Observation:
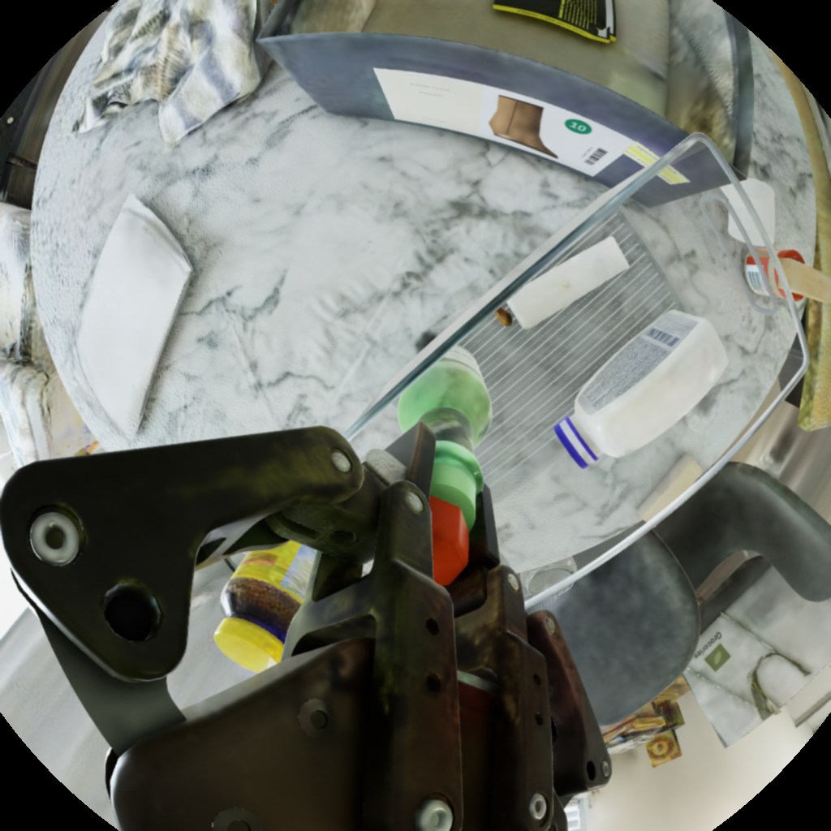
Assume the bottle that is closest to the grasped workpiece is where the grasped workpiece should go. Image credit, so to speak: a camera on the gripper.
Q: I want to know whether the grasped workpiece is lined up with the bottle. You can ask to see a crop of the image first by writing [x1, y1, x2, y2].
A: [330, 460, 500, 630]
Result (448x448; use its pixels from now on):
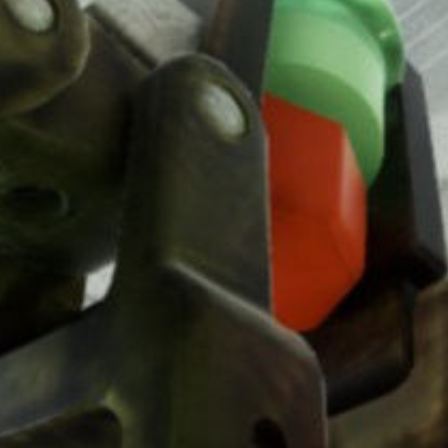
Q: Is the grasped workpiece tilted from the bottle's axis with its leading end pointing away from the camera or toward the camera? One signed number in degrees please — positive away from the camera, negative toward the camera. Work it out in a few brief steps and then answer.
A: Leading end at (252, 180)
10 mm back along its center line: (243, 248)
If it were straight, that would be at (245, 241)
The difference has a component of 7.4 px away from the camera
At about 7.28 px/mm, that's 7.4 / 7.28 = 1.0 mm
Its back end leans asin(1.0 / 10) = 6° that way, so its leading end points toward the camera
Final answer: -6
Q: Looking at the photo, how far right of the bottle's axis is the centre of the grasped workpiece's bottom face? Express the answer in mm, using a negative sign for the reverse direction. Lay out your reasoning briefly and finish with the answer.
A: Leading end at (252, 180), bottle at (282, 150)
Gap along the axis ≈ 1.5 mm
Pushed straight on, it lands at (253, 172)
Its miss has a component of 26.0 px left
Scale that way ≈ 9.28 px/mm
Offset = 26.0 / 9.28 = 2.8 mm
Final answer: -2.8
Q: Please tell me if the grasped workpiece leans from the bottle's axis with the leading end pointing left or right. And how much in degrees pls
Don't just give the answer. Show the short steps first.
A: Leading end at (252, 180)
10 mm back along its center line: (243, 248)
If it were straight, that would be at (245, 241)
The difference has a component of 0.8 px left
At about 10.11 px/mm, that's 0.8 / 10.11 = 0.1 mm
Its back end leans asin(0.1 / 10) = 1° that way, so its leading end points right
Final answer: right, 1°
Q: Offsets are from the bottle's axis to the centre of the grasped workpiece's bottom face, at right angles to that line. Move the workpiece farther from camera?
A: No
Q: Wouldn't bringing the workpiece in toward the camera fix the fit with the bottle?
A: Yes
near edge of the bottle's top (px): (291, 63)
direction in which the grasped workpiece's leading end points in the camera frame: [0.11, -0.43, 0.89]
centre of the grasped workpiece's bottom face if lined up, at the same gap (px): (281, 158)
